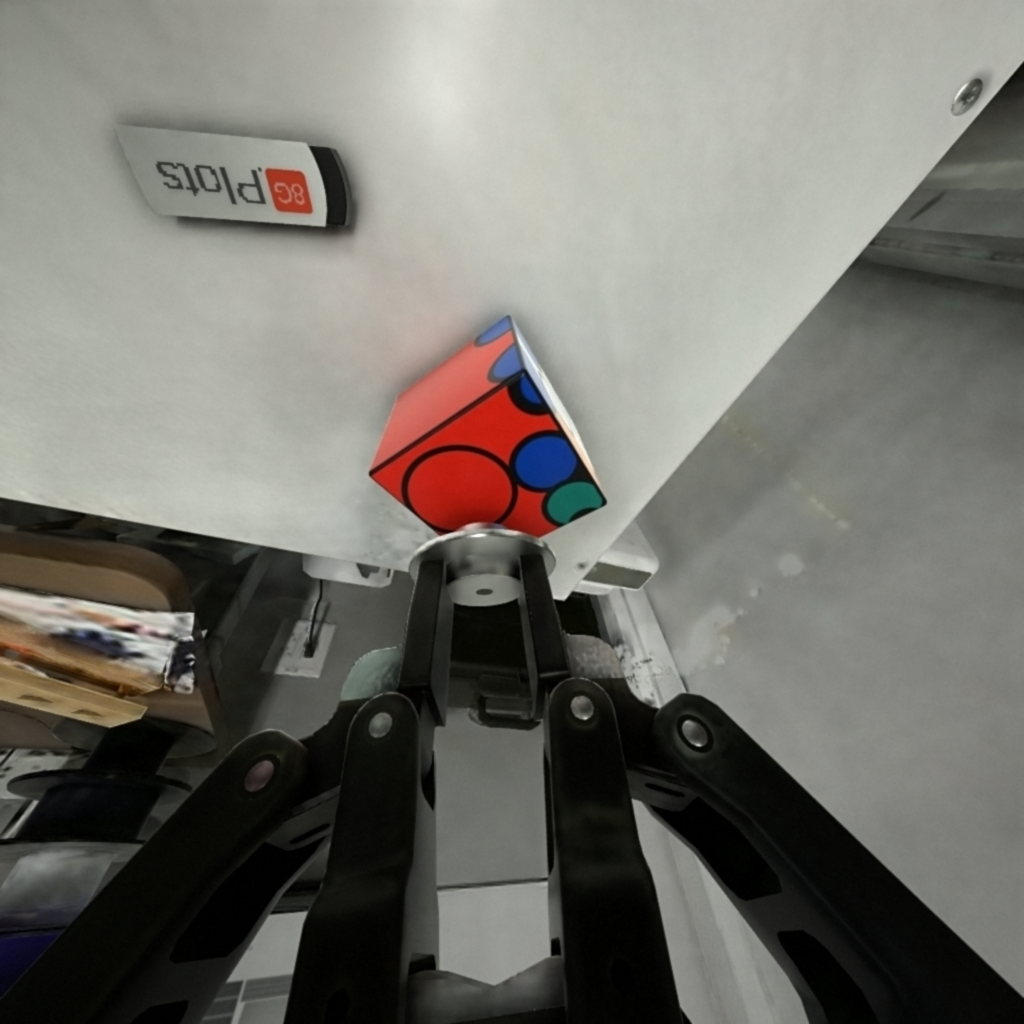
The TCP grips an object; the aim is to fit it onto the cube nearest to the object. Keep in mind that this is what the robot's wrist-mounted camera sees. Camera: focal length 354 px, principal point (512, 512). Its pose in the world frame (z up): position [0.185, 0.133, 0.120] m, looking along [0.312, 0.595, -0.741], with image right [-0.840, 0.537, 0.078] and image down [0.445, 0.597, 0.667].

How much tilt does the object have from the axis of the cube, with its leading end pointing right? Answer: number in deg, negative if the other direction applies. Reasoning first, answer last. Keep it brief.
Leading end at (482, 538)
10 mm back along its center line: (483, 566)
If it were straight, that would be at (483, 562)
The difference has a component of 0.1 px right
At about 3.3 px/mm, that's 0.1 / 3.3 = 0.0 mm
Its back end leans asin(0.0 / 10) = 0° that way
Final answer: 0
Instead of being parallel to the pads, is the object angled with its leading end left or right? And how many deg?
0 deg
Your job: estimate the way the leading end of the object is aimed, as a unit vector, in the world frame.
[-0.13, -0.21, -0.97]
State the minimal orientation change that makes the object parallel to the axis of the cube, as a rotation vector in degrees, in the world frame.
[12, -7, 0]
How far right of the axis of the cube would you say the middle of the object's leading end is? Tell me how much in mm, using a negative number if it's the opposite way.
-5.0
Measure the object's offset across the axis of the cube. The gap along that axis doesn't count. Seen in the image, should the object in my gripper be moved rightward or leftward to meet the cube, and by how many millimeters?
Rightward, 5.0 mm
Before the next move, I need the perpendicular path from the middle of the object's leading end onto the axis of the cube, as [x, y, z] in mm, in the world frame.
[-10.2, -6.5, 0.0]
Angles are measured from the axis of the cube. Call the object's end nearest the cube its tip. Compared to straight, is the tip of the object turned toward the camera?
Yes
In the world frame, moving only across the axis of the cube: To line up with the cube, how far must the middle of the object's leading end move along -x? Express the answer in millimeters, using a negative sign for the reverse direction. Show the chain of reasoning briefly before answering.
Move right ≈ 5.0 mm, along [-0.84, 0.55, 0.00]
Move farther from the camera ≈ -11.0 mm, along [0.55, 0.84, 0.00]
x: 5.0 × -0.84 + -11.0 × 0.55 = -10.2 mm
Final answer: 10.2
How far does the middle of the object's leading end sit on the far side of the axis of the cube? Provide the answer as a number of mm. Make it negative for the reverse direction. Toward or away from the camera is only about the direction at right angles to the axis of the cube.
11.0
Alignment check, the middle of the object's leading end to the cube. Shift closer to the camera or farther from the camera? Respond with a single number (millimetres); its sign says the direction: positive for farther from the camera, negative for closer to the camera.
-11.0
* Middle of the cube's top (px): (496, 491)
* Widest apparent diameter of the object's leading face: 62 px
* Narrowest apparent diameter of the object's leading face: 31 px
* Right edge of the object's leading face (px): (513, 536)
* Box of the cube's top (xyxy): [365, 368, 609, 569]
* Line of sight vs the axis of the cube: 39 deg
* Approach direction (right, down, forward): [-0.08, -0.67, 0.74]
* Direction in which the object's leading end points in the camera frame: [-0.08, -0.83, 0.56]
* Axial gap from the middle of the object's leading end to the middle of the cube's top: 9.9 mm
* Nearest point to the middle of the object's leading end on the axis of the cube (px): (497, 512)
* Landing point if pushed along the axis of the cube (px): (482, 517)
